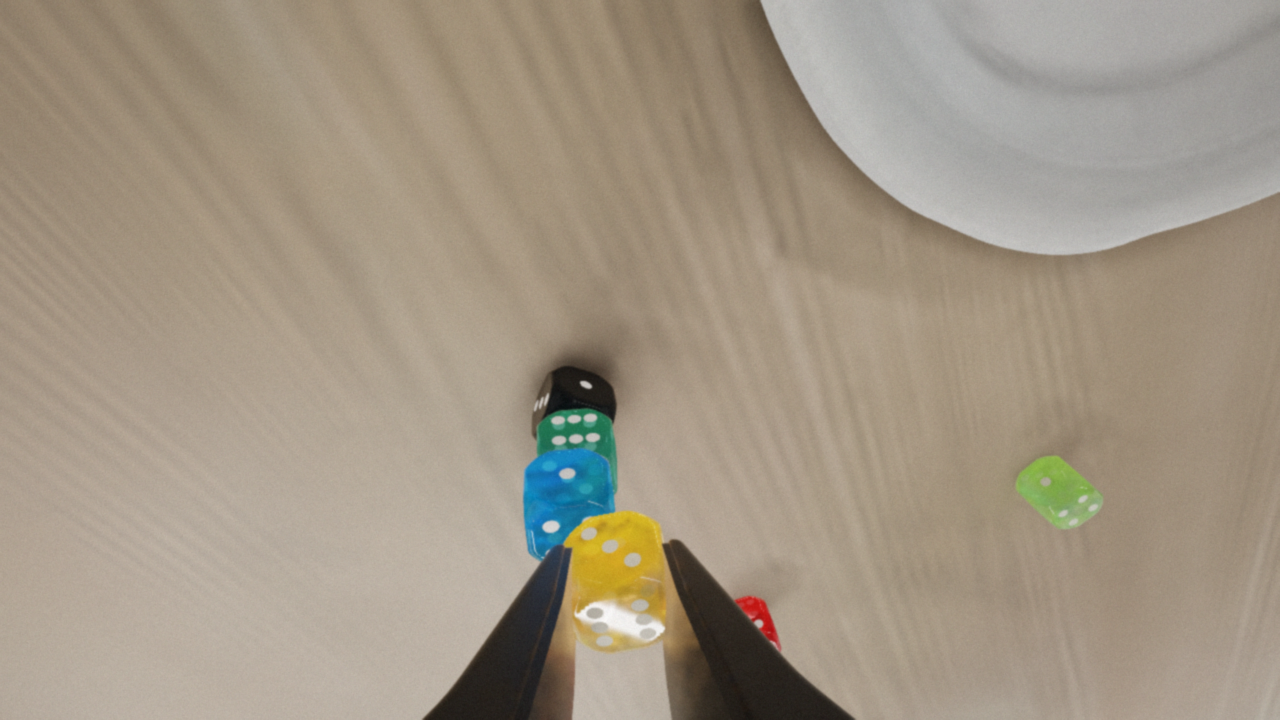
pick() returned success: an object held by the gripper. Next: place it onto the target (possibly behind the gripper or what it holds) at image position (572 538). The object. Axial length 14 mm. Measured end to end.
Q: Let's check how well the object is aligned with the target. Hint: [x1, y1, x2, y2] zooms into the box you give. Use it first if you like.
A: [460, 380, 800, 720]
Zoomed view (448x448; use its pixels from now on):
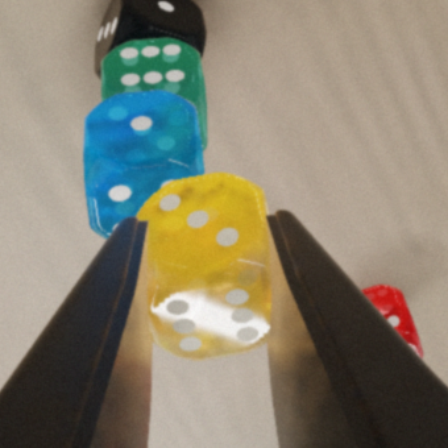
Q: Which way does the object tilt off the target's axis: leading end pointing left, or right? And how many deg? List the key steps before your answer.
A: Leading end at (208, 213)
10 mm back along its center line: (211, 287)
If it were straight, that would be at (220, 287)
The difference has a component of 8.3 px left
At about 9.58 px/mm, that's 8.3 / 9.58 = 0.9 mm
Its tail end leans asin(0.9 / 10) = 5° that way, so its leading end points right
Final answer: Right, 5 deg
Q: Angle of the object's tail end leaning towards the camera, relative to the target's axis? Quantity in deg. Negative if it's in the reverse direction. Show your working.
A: Leading end at (208, 213)
10 mm back along its center line: (211, 287)
If it were straight, that would be at (220, 287)
The difference has a component of 1.0 px closer to the camera
At about 6.21 px/mm, that's 1.0 / 6.21 = 0.2 mm
Its tail end leans asin(0.2 / 10) = 1° that way, so its leading end points farther from the camera
Final answer: 1
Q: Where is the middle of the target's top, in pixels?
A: (147, 209)
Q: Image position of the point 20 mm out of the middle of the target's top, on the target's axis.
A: (158, 369)
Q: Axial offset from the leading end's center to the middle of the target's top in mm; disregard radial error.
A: 2.2 mm
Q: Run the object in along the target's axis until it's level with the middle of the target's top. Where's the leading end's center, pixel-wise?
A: (206, 199)
